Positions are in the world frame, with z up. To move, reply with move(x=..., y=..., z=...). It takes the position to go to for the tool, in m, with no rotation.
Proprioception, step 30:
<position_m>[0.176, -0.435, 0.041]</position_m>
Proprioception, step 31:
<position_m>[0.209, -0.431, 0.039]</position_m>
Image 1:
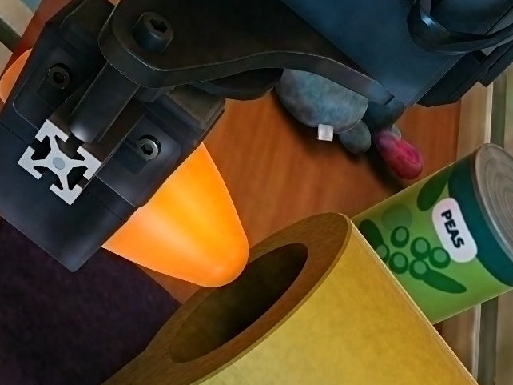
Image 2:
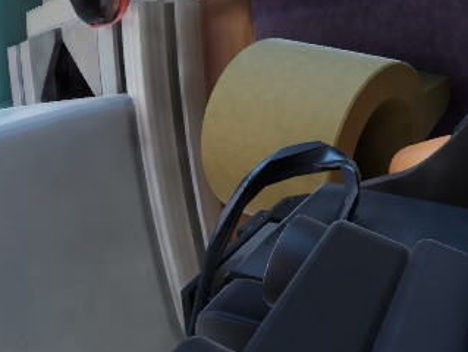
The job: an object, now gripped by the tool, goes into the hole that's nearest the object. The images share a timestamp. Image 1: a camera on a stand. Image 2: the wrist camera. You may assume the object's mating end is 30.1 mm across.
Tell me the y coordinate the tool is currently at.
-0.431
